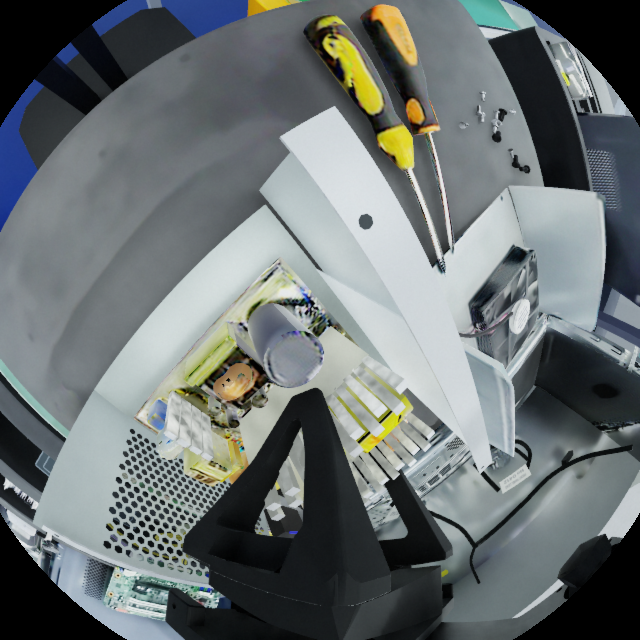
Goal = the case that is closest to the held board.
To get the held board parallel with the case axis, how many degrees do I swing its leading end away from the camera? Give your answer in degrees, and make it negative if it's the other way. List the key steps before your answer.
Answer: If it were straight, the held board would be seen about 44° from end-on
It's seen about 43° from end-on
Its tail end leans 44 - 43 = 1° nearer to the camera, so its leading end points further from the camera
=> -1
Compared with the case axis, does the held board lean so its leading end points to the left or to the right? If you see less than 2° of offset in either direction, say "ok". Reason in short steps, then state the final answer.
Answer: Leading end at (291, 416)
10 mm back along its center line: (297, 427)
If it were straight, that would be at (296, 428)
The difference has a component of 1.4 px to the right
At about 1.83 px/mm, that's 1.4 / 1.83 = 0.8 mm
Its tail end leans asin(0.8 / 10) = 5° that way, so its leading end points to the left
=> Left
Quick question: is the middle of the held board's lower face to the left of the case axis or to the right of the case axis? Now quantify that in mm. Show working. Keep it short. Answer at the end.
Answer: Leading end at (291, 416), case at (254, 392)
Gap along the axis ≈ 9.9 mm
Pushed straight on, it lands at (287, 405)
Its miss has a component of 28.3 px to the right
Scale that way ≈ 1.7 px/mm
Offset = 28.3 / 1.7 = 16.6 mm
=> Right, 16.6 mm
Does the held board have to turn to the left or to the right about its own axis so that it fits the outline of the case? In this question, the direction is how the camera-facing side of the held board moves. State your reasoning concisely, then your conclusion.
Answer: Across its leading end, its midline runs from (231, 470) to (360, 348)
Matched to the case, that would run from (229, 469) to (361, 350)
So it's rolled about 2° to the left
=> Right
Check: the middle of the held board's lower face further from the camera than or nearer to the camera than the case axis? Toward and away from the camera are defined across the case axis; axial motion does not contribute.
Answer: Further
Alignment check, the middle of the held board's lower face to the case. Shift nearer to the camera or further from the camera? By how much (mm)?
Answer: Nearer, 16.3 mm
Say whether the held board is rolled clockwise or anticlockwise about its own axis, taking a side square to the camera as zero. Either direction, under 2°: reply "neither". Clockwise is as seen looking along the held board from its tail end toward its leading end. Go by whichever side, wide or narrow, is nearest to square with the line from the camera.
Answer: Anticlockwise
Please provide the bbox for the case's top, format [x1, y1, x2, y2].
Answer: [93, 203, 399, 488]
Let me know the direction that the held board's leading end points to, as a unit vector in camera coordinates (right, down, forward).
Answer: [-0.39, -0.30, 0.87]
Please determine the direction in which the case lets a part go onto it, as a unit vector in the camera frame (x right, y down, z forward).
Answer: [-0.32, -0.35, 0.88]
